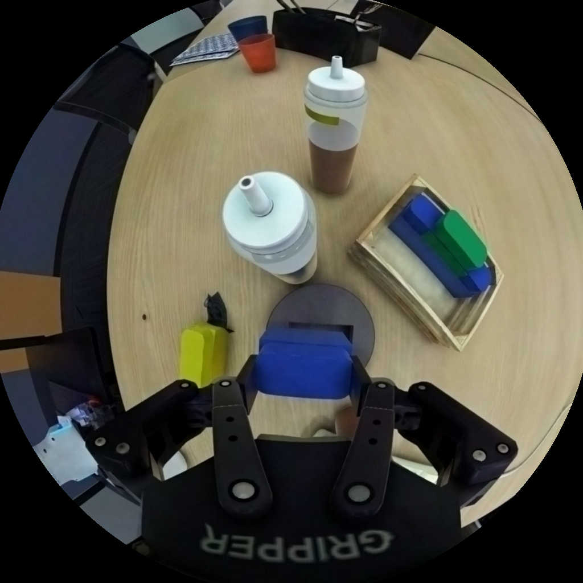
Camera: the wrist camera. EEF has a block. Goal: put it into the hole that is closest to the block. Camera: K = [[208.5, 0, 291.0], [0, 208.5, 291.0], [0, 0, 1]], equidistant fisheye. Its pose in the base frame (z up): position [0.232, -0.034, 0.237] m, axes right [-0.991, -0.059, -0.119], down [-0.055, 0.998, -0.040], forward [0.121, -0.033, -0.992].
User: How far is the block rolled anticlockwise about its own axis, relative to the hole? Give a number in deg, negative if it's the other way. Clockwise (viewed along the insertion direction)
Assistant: -1.5
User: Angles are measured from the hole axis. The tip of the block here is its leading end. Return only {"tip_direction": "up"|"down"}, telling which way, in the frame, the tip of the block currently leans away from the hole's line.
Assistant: {"tip_direction": "up"}
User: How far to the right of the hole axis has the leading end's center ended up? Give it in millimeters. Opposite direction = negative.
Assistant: -14.0
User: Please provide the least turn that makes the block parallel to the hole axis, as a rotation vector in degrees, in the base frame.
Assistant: [5, 4, 0]
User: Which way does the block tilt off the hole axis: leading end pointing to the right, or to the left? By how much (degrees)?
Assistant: 3.6° left
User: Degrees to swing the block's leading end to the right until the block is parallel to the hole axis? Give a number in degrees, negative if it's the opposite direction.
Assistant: 3.6
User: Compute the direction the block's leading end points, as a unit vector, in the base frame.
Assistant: [0.07, -0.09, -0.99]
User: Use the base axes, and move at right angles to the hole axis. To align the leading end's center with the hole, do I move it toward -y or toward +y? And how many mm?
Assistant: 1.0 mm -y
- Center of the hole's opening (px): (320, 339)
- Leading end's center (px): (304, 347)
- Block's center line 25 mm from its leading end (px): (304, 357)
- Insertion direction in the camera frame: [0.12, 0.04, 0.99]
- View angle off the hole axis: 11.1°
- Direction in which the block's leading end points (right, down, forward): [0.06, -0.06, 1.00]
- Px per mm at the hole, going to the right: 1.0
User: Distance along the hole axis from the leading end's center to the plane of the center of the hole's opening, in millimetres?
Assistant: Unclear when looking along the axis: about 22 to 43 mm. A side view would help.
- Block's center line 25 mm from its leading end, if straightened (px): (302, 354)
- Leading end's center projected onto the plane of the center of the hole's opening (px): (306, 340)
